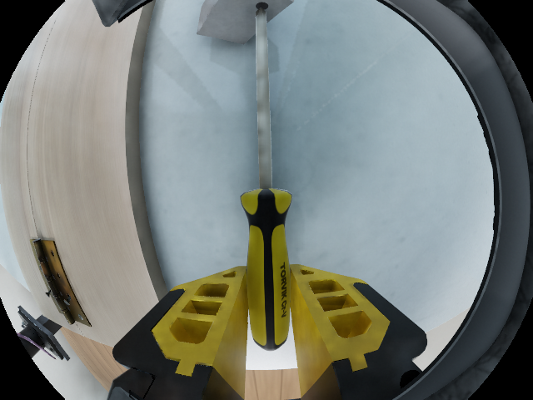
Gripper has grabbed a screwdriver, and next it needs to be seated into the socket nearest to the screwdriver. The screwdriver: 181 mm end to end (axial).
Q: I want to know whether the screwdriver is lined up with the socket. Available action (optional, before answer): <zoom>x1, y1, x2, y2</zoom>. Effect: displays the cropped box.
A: <zoom>190, 0, 290, 100</zoom>
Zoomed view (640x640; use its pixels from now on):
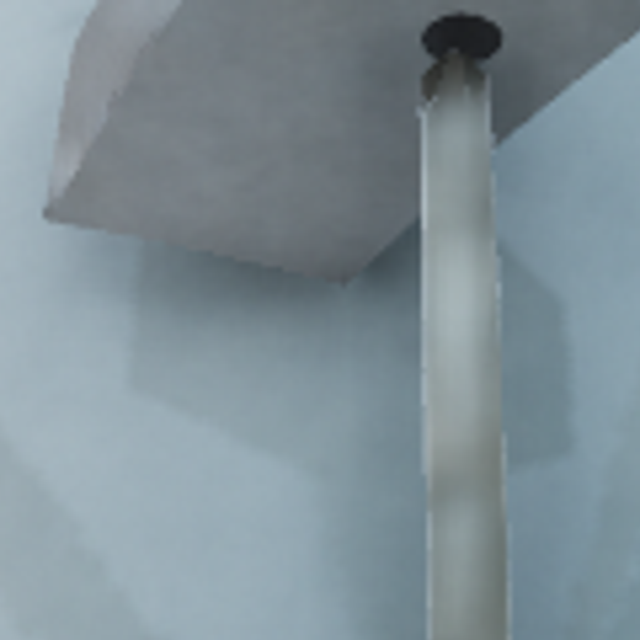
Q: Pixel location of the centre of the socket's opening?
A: x=462, y=39
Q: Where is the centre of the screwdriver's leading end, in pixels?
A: x=454, y=55
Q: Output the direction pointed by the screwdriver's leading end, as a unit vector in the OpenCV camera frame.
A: [-0.03, -0.99, -0.16]
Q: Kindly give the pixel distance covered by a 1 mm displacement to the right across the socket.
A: 12.9
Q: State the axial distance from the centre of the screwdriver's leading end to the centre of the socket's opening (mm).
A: 2.0
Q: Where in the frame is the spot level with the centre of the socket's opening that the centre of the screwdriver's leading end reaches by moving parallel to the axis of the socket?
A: x=453, y=40
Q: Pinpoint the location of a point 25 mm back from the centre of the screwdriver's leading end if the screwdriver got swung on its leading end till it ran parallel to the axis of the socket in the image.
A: x=458, y=278
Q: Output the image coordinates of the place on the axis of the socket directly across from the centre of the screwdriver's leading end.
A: x=462, y=54
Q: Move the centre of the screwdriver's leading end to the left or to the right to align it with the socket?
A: Right
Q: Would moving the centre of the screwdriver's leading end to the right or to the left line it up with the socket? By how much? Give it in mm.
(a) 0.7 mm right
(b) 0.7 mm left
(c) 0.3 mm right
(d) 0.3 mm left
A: a
